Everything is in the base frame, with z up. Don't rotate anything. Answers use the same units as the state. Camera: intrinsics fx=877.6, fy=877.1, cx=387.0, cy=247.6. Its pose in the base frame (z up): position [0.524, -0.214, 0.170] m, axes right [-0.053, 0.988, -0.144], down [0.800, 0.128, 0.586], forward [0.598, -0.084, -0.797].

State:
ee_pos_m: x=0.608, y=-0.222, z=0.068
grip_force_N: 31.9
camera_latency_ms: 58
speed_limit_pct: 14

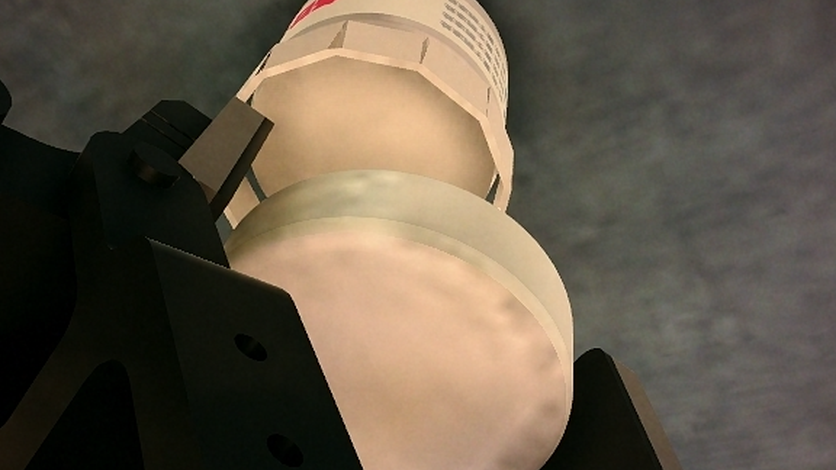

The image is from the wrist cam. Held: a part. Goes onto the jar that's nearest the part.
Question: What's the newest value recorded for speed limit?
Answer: 14%
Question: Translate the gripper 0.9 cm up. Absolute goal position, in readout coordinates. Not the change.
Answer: x=0.608, y=-0.222, z=0.077
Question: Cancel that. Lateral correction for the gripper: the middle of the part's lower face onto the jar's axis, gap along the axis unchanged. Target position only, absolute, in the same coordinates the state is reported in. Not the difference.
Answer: x=0.604, y=-0.231, z=0.068
